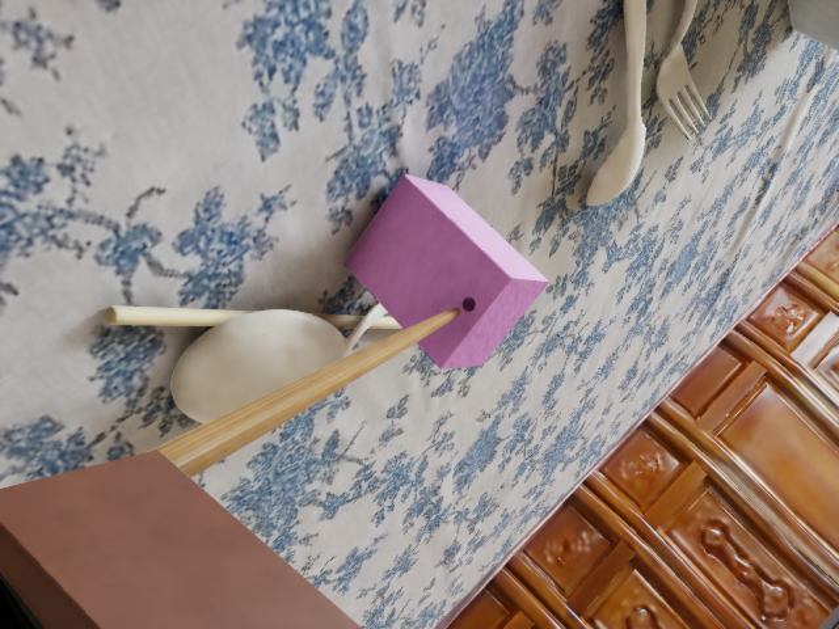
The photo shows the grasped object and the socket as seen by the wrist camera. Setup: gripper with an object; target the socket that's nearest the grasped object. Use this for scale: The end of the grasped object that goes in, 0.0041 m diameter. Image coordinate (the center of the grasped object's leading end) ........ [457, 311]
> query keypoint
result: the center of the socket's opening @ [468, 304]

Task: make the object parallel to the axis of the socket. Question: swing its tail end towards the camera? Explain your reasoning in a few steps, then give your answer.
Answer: Leading end at [457, 311]
50 mm back along its center line: [409, 336]
If it were straight, that would be at [372, 309]
The difference has a component of 34.0 px towards the camera
At about 2.81 px/mm, that's 34.0 / 2.81 = 12.1 mm
Its tail end leans asin(12.1 / 50) = 14° that way, so its leading end points away from the camera
Answer: no
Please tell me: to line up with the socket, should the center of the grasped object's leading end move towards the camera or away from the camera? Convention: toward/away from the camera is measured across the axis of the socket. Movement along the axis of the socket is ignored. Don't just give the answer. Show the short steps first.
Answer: Leading end at [457, 311], socket at [468, 304]
Gap along the axis ≈ 1.5 mm
Pushed straight in, it lands at [459, 311]
Its miss has a component of 9.3 px away from the camera
Scale that way ≈ 2.5 px/mm
Offset = 9.3 / 2.5 = 3.7 mm
Answer: towards
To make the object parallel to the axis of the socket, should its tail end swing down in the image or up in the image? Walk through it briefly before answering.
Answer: Leading end at [457, 311]
50 mm back along its center line: [409, 336]
If it were straight, that would be at [372, 309]
The difference has a component of 26.0 px down in the image
At about 3.42 px/mm, that's 26.0 / 3.42 = 7.6 mm
Its tail end leans asin(7.6 / 50) = 9° that way, so its leading end points up in the image
Answer: up
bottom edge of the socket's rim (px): [468, 311]
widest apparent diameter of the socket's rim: 15 px
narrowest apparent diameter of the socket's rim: 13 px
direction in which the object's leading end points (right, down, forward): [0.32, -0.15, 0.94]
